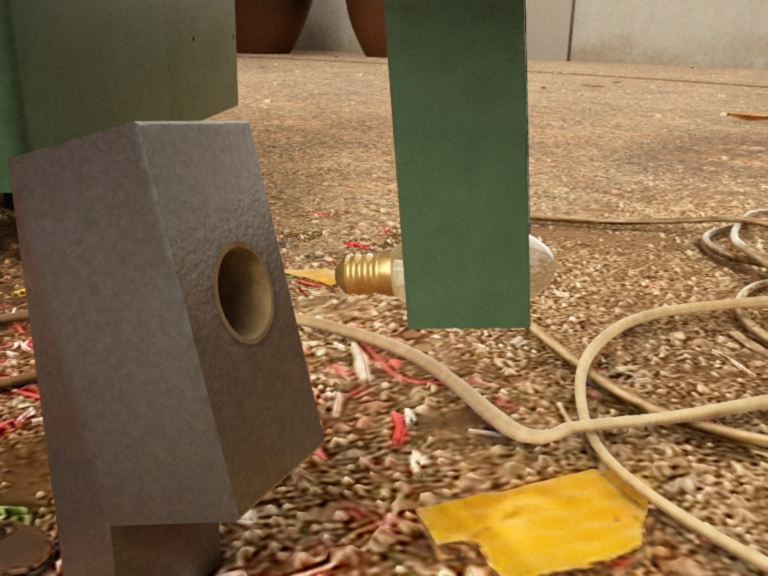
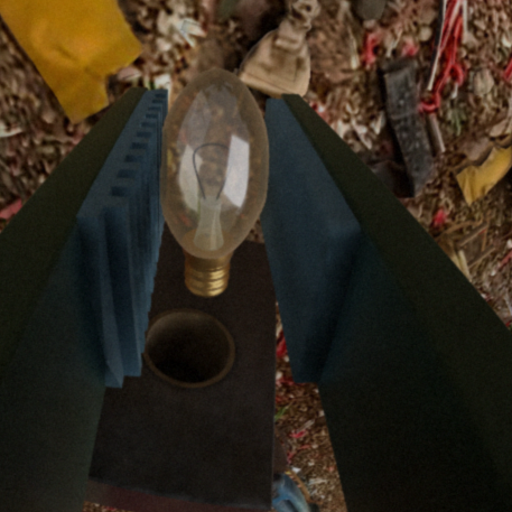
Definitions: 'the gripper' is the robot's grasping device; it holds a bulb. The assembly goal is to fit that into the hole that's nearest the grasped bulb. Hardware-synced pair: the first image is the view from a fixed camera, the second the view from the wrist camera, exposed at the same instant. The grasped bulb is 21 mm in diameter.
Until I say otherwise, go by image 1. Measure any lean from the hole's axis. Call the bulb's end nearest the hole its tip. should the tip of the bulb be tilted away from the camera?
yes
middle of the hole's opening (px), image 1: [245, 292]
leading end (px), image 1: [336, 275]
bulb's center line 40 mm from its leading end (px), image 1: [518, 267]
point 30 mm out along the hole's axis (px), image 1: [360, 272]
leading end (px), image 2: [205, 291]
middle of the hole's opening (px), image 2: [188, 345]
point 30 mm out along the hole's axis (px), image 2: [211, 273]
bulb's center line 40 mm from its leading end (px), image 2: [216, 114]
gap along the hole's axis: 24.0 mm
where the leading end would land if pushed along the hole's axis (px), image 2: [188, 346]
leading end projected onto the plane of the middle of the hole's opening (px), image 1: [245, 291]
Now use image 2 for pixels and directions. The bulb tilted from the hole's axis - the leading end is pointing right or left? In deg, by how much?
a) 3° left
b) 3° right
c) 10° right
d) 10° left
c
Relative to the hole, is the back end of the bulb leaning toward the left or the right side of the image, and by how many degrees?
Toward the left side, 10 degrees
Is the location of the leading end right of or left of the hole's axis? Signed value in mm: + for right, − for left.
-0.1
